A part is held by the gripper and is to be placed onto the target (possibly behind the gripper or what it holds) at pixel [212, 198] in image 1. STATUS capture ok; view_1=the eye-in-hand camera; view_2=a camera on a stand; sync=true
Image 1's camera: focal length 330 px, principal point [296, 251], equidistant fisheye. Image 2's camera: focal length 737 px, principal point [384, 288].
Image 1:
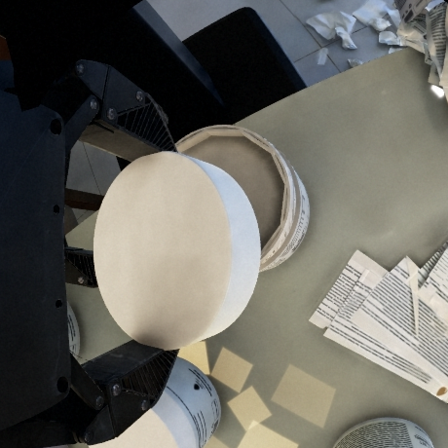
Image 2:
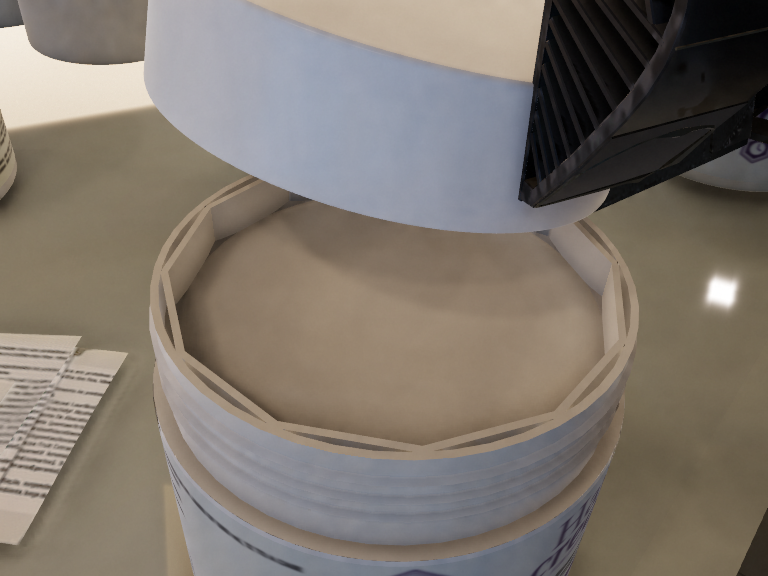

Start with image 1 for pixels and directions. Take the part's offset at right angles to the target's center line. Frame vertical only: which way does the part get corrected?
Toward the top
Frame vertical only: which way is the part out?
Toward the bottom
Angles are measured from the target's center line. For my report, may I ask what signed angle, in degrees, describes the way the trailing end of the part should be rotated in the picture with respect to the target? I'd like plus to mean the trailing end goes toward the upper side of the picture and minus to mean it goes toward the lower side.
+2°
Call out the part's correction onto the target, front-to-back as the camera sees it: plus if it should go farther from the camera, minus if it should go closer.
-6.9 mm
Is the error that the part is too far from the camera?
Yes
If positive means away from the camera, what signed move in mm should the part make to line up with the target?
-6.9 mm
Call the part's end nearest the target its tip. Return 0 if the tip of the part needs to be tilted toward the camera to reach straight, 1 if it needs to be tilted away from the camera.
1
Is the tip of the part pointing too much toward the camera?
Yes
